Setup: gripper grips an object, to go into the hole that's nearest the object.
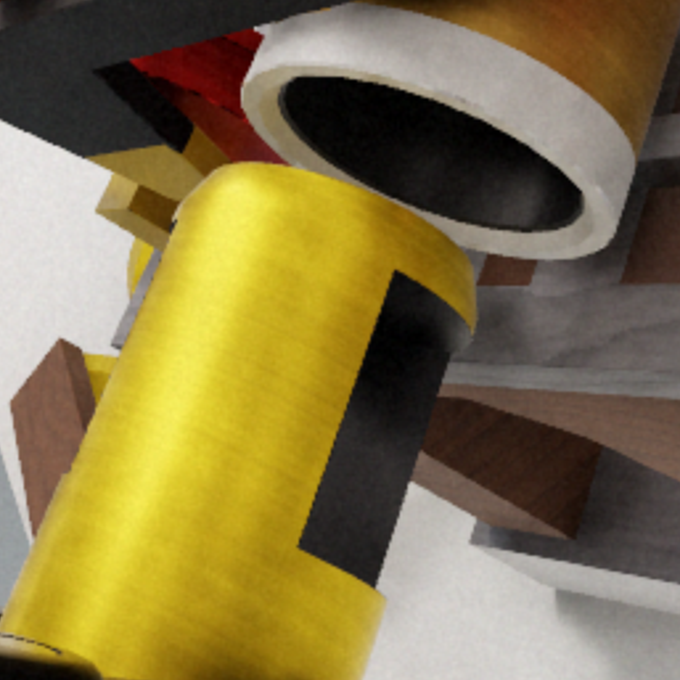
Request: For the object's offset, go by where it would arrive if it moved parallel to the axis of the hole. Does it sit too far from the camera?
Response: Yes.
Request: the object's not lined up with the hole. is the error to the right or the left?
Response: to the left
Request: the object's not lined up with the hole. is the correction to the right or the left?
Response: to the right
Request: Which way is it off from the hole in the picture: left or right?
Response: Left
